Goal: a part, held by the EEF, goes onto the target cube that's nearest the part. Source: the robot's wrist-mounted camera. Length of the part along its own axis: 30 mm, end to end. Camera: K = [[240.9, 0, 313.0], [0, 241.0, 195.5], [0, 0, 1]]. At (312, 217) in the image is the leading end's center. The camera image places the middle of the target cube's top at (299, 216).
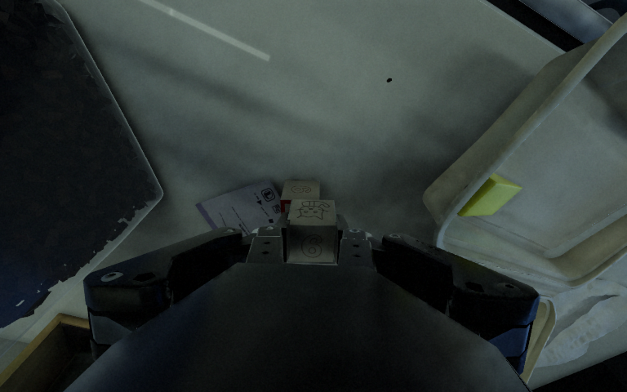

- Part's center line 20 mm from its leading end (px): (312, 234)
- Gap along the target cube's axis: 9 mm
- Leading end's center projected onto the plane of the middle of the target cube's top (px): (312, 209)
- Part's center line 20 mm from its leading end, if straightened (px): (311, 236)

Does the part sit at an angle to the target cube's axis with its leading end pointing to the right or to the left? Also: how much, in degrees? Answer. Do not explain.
0 degrees

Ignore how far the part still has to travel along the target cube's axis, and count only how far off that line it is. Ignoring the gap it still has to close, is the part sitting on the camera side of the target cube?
Yes

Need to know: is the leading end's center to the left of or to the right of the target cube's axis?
Right

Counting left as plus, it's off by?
-10 mm

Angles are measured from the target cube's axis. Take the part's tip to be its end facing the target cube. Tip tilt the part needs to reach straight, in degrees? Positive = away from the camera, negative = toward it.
-4°
